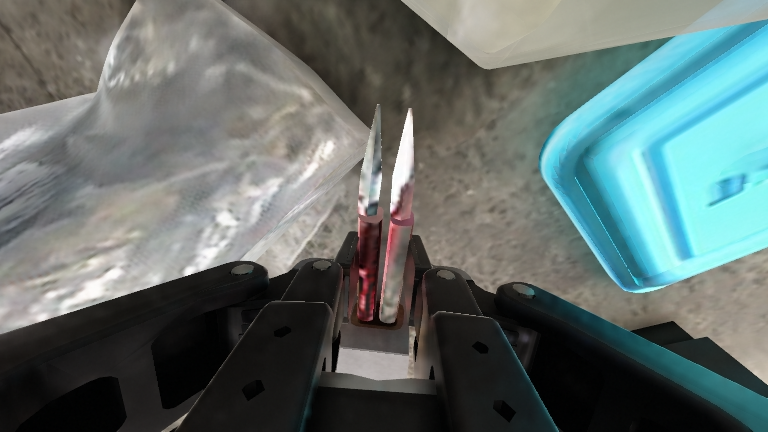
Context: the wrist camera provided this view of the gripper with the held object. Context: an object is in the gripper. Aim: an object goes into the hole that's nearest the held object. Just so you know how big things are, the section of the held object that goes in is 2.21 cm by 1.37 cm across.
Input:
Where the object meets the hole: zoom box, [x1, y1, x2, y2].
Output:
[300, 170, 490, 360]
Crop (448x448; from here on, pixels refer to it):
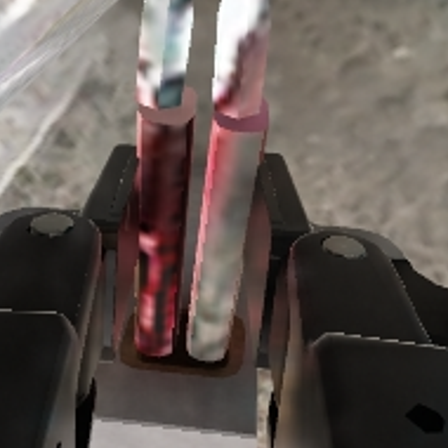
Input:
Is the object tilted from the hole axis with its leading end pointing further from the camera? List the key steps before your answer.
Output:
Leading end at (182, 333)
50 mm back along its center line: (199, 166)
If it were straight, that would be at (184, 152)
The difference has a component of 12.7 px nearer to the camera
At about 2.73 px/mm, that's 12.7 / 2.73 = 4.7 mm
Its rear end leans asin(4.7 / 50) = 5° that way, so its leading end points further from the camera
So: yes
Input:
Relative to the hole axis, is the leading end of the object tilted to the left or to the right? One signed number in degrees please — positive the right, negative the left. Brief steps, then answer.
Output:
Leading end at (182, 333)
50 mm back along its center line: (199, 166)
If it were straight, that would be at (184, 152)
The difference has a component of 14.9 px to the right
At about 5.16 px/mm, that's 14.9 / 5.16 = 2.9 mm
Its rear end leans asin(2.9 / 50) = 3° that way, so its leading end points to the left
So: -3
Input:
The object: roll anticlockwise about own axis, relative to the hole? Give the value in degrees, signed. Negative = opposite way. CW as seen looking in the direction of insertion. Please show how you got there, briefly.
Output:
Across its leading end, its midline runs from (137, 329) to (228, 336)
Matched to the hole, that would run from (137, 326) to (228, 339)
So it's rolled about 4° anticlockwise
So: 4
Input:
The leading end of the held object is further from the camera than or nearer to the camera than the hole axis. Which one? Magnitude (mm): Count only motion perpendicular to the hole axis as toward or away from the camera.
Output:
0.1 mm further
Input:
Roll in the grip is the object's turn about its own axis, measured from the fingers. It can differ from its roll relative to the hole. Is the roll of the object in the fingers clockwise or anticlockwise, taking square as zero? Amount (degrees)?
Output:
0°
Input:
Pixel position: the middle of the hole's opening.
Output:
(183, 339)
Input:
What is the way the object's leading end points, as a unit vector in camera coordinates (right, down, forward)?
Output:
[-0.08, 0.85, 0.53]
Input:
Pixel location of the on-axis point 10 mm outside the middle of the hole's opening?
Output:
(184, 308)
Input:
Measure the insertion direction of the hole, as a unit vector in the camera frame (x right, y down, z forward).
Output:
[-0.02, 0.89, 0.45]
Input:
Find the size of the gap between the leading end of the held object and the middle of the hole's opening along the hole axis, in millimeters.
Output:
1.9
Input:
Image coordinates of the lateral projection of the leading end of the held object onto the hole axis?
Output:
(183, 333)
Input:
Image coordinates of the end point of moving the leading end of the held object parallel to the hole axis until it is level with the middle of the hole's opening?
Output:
(182, 338)
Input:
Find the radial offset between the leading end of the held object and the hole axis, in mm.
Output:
0.3
